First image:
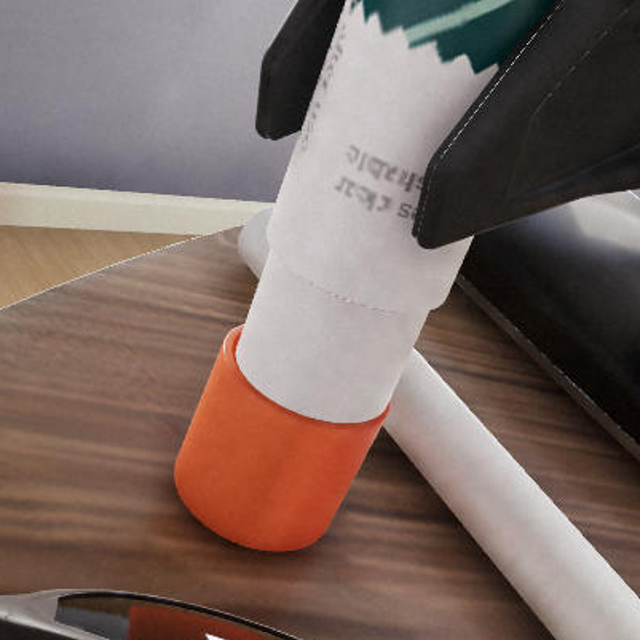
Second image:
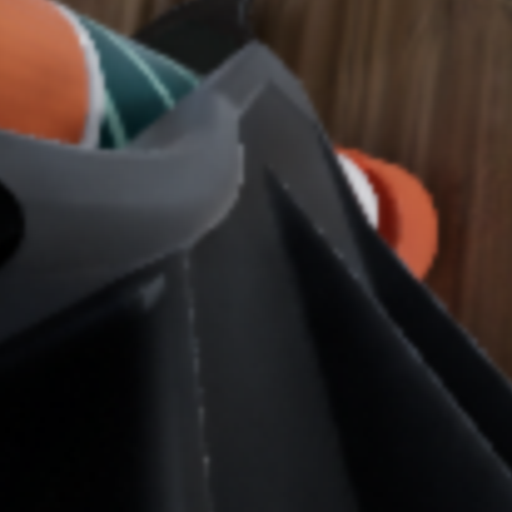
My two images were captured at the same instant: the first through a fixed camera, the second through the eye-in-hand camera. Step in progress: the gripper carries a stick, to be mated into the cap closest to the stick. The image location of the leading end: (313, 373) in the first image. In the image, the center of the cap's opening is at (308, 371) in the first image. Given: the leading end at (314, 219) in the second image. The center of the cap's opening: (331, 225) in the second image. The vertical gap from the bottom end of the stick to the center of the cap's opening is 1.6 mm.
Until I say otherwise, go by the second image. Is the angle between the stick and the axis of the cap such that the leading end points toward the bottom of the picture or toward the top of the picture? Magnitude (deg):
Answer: 3° down
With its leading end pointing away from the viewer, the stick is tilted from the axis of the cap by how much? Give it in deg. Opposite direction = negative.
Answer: 1
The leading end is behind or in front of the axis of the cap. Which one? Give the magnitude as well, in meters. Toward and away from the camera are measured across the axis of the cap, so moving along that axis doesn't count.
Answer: 0.0026 m behind
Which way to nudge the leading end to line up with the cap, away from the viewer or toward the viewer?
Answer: Toward
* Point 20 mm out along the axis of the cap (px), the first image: (360, 259)
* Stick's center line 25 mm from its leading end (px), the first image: (372, 224)
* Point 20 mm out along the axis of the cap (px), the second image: (281, 219)
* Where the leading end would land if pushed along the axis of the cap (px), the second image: (318, 219)
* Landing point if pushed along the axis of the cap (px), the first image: (309, 381)
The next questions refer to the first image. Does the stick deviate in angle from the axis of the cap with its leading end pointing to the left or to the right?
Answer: Right
